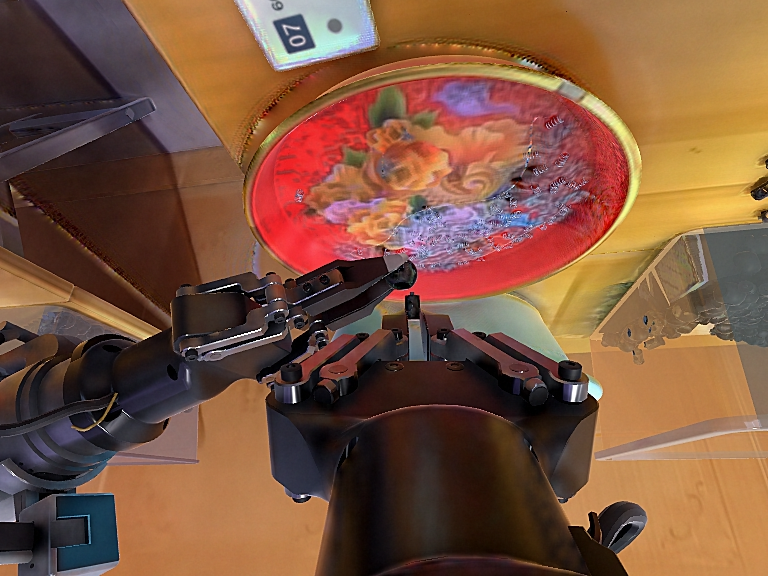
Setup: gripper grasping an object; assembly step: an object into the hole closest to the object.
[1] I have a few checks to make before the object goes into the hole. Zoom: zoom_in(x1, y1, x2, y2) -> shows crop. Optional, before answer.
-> zoom_in(370, 240, 470, 340)
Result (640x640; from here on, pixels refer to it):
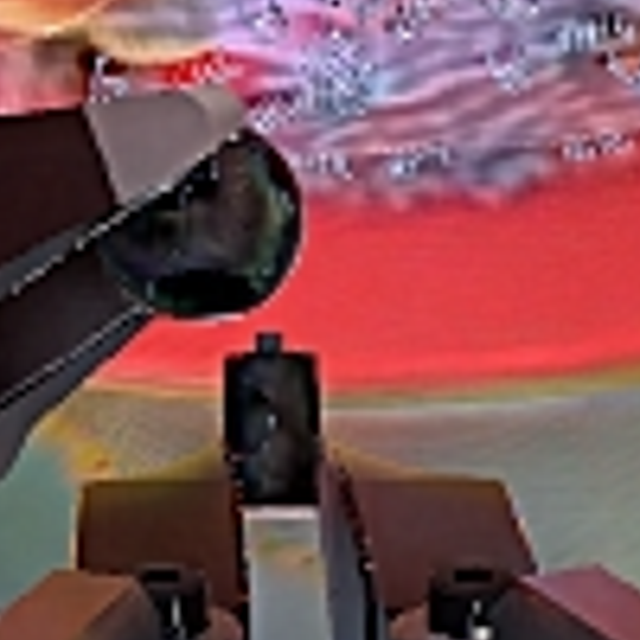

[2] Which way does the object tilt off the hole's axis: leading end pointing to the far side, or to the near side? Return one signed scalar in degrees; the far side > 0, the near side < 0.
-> -16

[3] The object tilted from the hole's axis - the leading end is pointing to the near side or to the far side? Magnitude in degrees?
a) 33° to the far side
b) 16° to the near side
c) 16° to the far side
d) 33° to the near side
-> b

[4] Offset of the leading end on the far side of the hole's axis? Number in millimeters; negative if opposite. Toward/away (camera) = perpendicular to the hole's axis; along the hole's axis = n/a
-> 2

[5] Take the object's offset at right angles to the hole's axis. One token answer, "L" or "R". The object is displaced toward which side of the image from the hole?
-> R

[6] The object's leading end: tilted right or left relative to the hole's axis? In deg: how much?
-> 1° right

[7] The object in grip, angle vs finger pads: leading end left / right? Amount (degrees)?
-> 0°
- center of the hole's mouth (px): (201, 292)
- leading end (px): (269, 333)
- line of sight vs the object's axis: 82°
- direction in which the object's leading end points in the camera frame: [-0.01, -0.99, 0.16]
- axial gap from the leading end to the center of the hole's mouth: 3 mm
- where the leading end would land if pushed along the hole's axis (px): (268, 301)
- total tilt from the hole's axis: 16°
